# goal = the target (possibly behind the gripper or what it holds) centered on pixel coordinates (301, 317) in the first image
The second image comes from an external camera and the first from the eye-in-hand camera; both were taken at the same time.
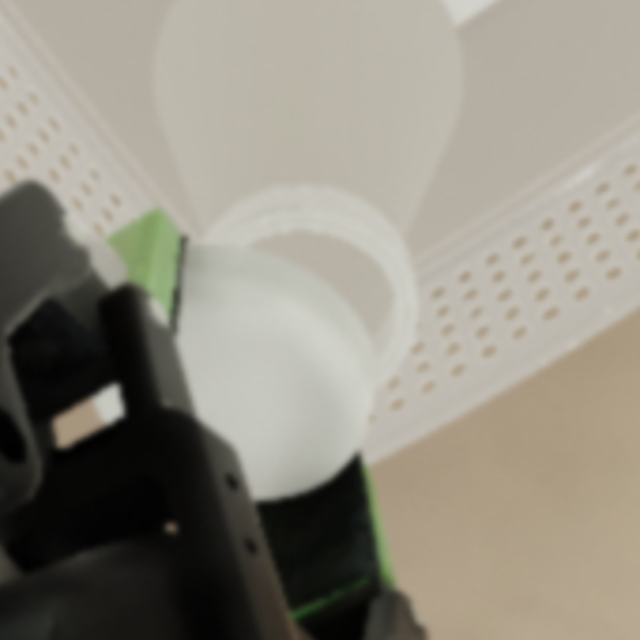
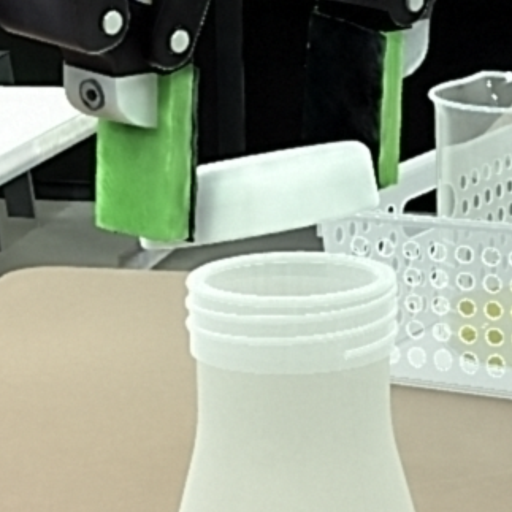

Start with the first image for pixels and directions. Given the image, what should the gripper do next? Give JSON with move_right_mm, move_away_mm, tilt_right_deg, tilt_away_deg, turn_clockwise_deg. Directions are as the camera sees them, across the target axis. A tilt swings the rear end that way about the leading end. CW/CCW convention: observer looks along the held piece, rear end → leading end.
{"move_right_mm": 11.4, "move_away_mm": -5.2, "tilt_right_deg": 9, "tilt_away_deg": -8, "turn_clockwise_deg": 0}
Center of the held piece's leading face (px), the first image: (238, 357)
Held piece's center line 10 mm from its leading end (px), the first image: (225, 391)
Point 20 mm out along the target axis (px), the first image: (299, 374)
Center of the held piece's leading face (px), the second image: (261, 227)
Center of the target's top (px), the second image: (291, 274)
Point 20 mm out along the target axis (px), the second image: (289, 183)
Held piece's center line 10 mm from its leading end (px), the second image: (253, 182)
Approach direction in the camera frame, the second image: [0.02, 0.99, 0.15]
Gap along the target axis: 8 mm
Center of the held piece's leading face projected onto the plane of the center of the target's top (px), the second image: (262, 263)
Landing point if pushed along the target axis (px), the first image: (241, 335)
